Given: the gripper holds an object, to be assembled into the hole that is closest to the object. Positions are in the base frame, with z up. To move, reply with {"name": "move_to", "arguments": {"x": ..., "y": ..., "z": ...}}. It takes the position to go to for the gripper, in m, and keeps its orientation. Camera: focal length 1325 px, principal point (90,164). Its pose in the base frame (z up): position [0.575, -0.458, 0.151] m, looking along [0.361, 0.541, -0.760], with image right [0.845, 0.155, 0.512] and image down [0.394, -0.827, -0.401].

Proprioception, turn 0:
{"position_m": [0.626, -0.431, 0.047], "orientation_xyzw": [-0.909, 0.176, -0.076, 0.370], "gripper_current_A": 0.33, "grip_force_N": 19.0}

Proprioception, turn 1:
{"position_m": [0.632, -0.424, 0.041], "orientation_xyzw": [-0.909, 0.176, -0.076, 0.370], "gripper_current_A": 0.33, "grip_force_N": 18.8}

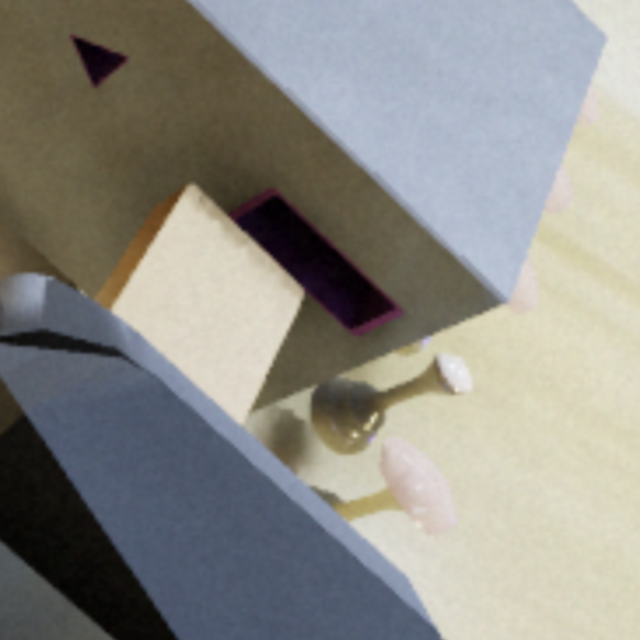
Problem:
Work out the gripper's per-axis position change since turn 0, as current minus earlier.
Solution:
[0.006, 0.007, -0.006]
